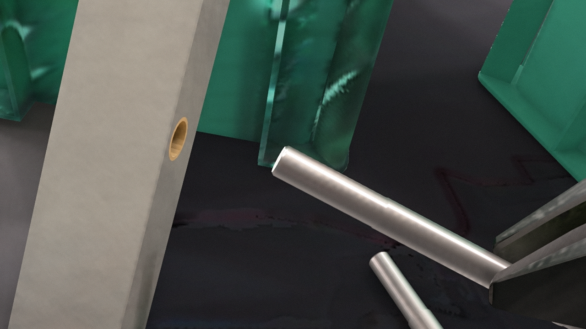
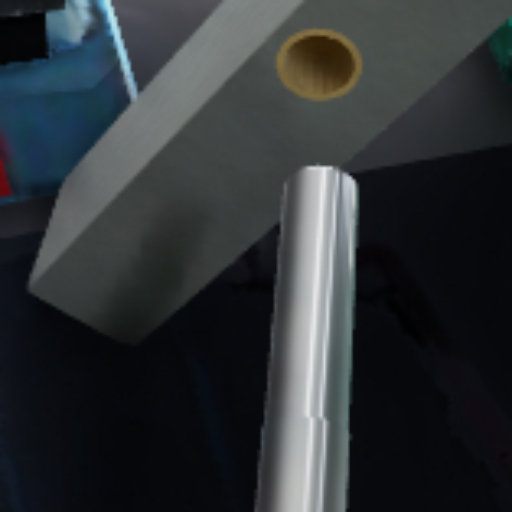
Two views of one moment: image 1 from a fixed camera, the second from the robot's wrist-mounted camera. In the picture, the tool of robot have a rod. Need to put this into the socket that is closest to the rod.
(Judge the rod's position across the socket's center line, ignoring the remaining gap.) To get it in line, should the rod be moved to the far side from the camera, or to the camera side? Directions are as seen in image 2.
To the far side from the camera, 2 mm.
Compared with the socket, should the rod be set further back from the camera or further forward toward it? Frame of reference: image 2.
Further back
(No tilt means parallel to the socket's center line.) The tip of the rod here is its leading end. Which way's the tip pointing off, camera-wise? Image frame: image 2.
Toward the camera.
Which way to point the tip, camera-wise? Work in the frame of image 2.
Away from the camera.
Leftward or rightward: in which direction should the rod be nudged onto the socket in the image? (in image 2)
Leftward
